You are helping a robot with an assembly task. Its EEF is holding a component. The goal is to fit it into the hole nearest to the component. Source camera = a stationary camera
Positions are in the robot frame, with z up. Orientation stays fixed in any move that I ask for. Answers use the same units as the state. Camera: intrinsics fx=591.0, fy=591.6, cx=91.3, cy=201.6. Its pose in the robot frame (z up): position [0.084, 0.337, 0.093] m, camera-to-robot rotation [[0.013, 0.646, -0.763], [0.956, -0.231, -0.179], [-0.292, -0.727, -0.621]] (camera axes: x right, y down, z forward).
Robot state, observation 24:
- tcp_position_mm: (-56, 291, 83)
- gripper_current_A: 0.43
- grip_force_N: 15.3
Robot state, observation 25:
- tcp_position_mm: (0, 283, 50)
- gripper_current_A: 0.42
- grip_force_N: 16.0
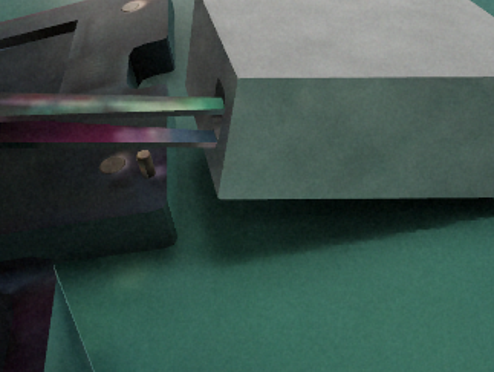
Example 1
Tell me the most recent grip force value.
16.0 N
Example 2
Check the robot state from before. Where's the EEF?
(0, 283, 50)
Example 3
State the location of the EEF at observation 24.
(-56, 291, 83)
